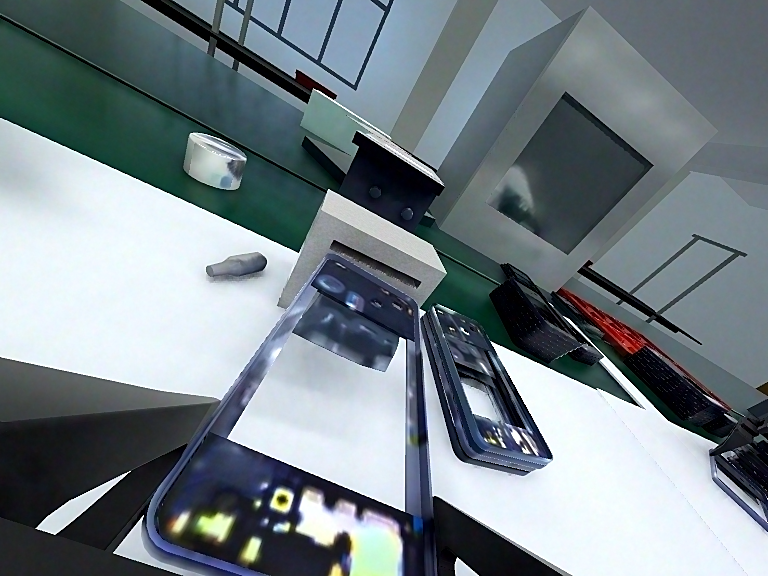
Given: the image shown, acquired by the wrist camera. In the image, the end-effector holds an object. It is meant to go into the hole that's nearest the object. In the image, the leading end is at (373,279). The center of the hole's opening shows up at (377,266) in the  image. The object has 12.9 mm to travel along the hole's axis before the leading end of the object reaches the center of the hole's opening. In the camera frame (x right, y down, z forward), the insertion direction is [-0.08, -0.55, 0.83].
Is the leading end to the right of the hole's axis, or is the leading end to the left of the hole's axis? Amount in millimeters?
4.3 mm left
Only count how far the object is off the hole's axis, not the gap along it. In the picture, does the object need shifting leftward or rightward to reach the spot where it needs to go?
It needs shifting rightward.
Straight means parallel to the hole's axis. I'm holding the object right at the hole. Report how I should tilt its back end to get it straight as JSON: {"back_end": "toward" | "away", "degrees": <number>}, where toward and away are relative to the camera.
{"back_end": "away", "degrees": 6.4}
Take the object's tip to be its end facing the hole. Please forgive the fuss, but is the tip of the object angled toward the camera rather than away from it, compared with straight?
No
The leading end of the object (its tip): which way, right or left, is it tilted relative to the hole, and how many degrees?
Right, 8.2°
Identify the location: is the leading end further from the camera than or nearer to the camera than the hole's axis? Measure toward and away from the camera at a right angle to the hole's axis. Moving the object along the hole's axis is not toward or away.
Further
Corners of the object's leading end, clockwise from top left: (335,252), (414,298), (409,304), (330,259)
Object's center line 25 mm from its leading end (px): (369,296)
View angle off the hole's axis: 29.2 degrees
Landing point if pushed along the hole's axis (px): (372,270)
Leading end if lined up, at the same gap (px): (378,274)
